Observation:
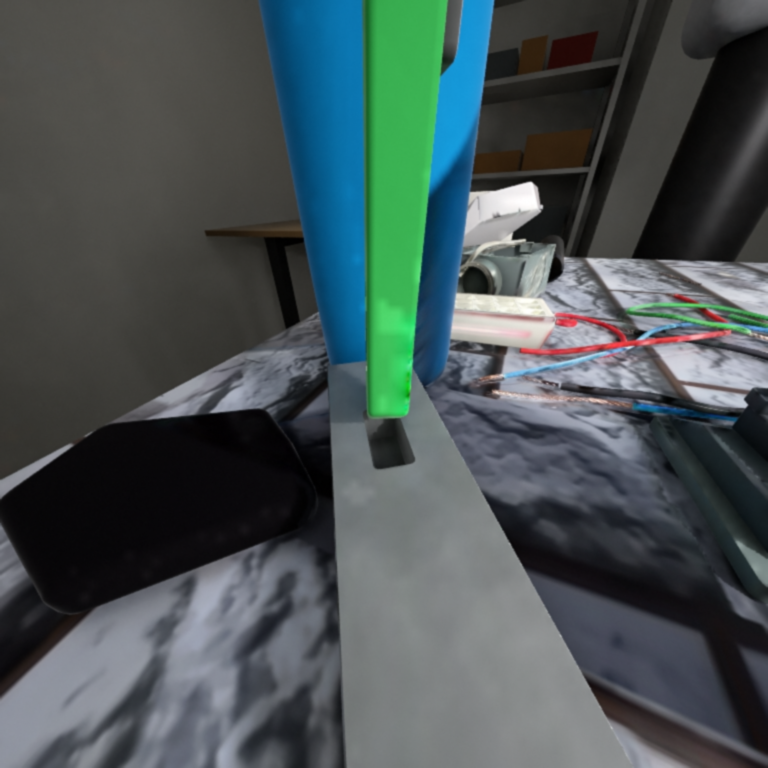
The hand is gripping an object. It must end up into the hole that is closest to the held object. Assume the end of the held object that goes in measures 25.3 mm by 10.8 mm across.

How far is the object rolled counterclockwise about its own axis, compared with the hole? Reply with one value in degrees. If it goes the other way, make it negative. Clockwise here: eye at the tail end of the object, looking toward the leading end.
-6
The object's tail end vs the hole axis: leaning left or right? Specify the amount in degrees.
Right, 4°
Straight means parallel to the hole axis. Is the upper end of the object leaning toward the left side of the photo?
No
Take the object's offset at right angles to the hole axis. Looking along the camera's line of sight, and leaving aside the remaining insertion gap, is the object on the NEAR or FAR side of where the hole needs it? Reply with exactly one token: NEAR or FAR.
FAR
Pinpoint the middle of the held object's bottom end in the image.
[384, 409]
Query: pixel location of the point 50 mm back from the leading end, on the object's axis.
[390, 224]
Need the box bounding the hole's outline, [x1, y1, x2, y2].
[362, 405, 416, 470]
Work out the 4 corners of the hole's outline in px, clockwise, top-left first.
[362, 410], [395, 405], [416, 462], [374, 470]
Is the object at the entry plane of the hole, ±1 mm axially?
No
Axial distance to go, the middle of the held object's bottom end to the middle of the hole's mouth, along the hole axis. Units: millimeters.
6.8 mm
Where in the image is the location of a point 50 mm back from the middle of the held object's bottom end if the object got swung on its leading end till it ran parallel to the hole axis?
[376, 224]
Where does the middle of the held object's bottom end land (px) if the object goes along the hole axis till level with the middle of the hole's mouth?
[384, 425]
